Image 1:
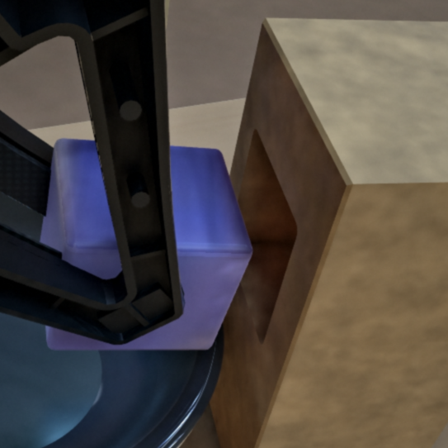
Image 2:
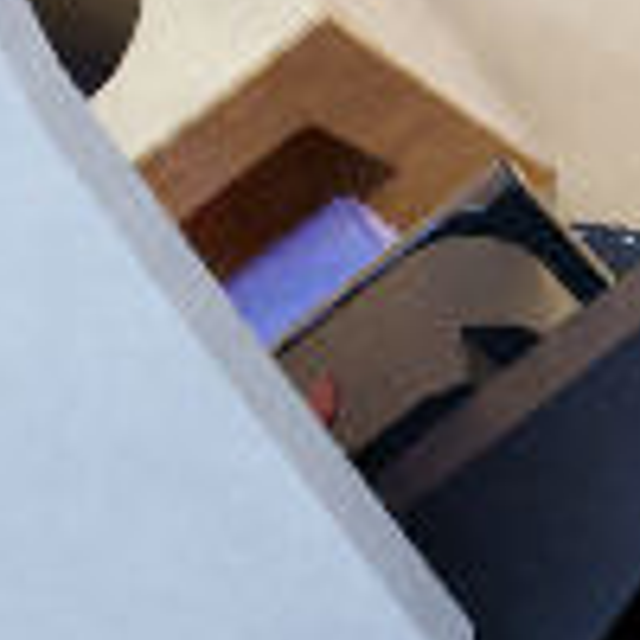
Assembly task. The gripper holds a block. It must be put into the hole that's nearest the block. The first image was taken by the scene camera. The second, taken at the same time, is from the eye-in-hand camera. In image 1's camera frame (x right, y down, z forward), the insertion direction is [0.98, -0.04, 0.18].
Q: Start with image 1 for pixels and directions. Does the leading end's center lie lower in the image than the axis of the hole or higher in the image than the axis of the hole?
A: Lower
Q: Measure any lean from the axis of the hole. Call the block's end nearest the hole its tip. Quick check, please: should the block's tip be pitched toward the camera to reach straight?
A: Yes
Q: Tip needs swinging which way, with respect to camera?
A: Toward the camera.
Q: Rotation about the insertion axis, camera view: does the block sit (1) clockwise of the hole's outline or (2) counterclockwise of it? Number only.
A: 1
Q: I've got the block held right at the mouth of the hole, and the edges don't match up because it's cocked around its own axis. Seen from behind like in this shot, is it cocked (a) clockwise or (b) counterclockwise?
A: a
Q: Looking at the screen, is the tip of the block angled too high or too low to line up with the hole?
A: Too low
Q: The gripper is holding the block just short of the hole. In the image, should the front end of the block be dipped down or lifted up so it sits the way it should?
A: up
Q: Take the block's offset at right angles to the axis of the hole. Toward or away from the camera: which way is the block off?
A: Away from the camera
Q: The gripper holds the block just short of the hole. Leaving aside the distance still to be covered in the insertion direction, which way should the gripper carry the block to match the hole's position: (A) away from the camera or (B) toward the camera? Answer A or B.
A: B
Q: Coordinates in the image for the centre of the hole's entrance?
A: [258, 237]
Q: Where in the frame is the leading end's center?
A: [217, 250]
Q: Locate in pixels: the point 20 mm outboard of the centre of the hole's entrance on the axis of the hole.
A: [151, 240]
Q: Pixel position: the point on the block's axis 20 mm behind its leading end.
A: [113, 246]
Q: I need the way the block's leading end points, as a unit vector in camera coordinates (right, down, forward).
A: [0.97, 0.03, 0.26]
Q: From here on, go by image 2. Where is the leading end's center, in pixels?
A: [286, 299]
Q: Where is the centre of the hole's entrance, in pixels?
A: [252, 231]
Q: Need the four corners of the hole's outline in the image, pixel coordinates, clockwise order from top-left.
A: [82, 297], [308, 120], [404, 171], [204, 325]
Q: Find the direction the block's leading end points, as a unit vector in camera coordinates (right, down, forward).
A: [-0.49, -0.68, 0.54]
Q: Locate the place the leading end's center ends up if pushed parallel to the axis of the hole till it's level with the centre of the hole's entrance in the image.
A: [254, 251]
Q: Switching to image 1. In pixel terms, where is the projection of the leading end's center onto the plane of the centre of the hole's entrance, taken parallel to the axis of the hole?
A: [250, 249]
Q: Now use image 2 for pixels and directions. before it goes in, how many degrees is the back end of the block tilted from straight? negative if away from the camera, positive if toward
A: +6°
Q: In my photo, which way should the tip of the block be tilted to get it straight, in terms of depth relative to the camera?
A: Toward the camera
